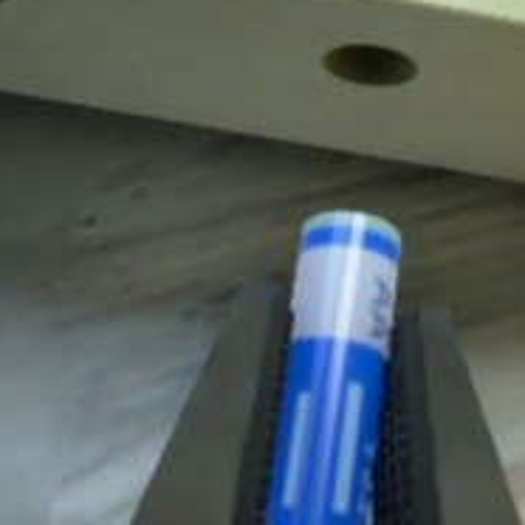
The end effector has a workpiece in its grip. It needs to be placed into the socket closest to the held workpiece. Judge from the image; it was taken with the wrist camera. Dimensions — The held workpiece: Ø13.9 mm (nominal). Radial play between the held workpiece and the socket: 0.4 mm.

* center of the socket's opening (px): (370, 66)
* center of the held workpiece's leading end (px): (352, 229)
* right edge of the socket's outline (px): (418, 71)
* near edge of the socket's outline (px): (372, 45)
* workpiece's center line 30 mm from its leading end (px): (323, 444)
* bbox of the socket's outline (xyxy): [321, 44, 418, 86]
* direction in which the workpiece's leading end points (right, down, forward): [0.11, -0.82, 0.56]
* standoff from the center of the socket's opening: 26 mm
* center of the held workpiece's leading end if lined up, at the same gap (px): (351, 230)
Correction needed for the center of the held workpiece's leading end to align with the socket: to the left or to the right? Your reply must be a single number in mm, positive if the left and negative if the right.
0
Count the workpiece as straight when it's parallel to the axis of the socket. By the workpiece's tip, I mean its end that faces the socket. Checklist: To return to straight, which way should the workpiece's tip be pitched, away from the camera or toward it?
The tip should be pitched 5° toward the camera.
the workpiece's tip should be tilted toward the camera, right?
yes
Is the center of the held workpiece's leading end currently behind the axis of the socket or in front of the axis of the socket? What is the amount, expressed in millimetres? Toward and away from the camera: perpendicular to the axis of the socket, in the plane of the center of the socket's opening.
0 mm
